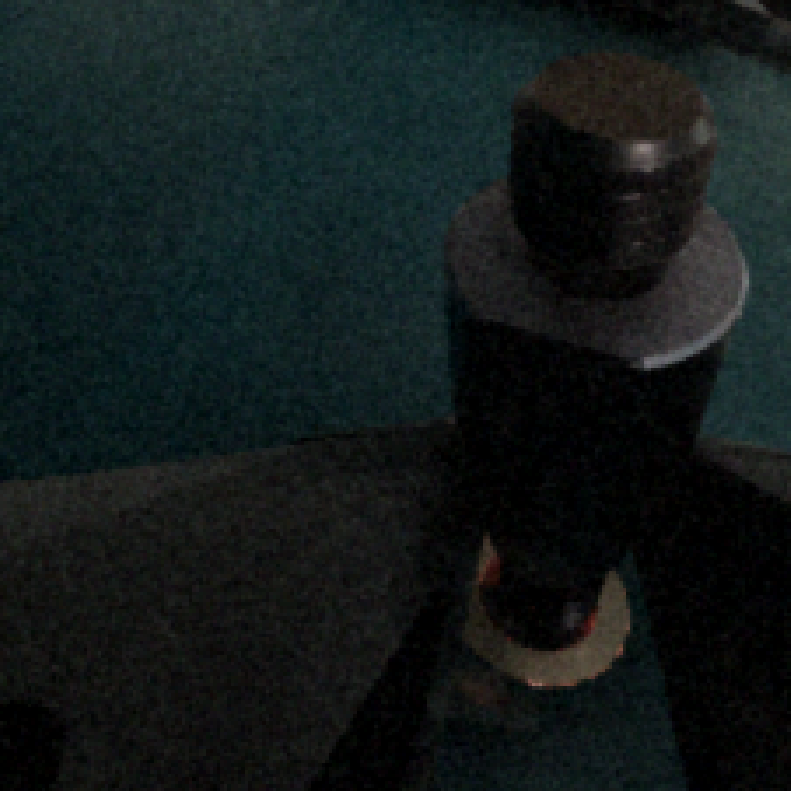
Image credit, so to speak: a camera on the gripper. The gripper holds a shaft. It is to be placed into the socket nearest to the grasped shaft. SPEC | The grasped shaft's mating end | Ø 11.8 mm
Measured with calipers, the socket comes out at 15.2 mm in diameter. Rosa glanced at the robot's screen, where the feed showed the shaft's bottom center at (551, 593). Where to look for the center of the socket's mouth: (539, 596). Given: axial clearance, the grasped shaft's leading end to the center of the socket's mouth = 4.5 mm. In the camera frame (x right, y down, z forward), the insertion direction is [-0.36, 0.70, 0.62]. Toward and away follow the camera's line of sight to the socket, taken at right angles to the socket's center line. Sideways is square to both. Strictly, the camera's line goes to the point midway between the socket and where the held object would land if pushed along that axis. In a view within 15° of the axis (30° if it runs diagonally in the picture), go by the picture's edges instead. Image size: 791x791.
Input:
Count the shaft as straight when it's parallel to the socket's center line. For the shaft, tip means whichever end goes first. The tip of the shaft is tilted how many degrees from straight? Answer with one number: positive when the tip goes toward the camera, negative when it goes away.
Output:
-15°
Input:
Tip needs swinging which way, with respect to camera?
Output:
Toward the camera.
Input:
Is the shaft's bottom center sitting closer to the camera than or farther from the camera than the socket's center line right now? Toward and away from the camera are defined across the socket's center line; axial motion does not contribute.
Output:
closer
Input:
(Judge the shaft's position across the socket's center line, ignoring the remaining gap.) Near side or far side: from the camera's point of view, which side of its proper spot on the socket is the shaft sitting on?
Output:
Near side
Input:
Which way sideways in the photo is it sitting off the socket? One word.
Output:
right
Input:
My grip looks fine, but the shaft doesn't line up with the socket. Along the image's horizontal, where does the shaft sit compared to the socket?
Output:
To the right of it.
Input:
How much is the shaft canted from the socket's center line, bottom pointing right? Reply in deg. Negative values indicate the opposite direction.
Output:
10
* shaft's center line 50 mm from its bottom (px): (592, 303)
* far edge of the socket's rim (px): (565, 557)
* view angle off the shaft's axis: 23°
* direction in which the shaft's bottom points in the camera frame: [-0.10, 0.63, 0.77]
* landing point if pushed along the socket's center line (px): (539, 611)
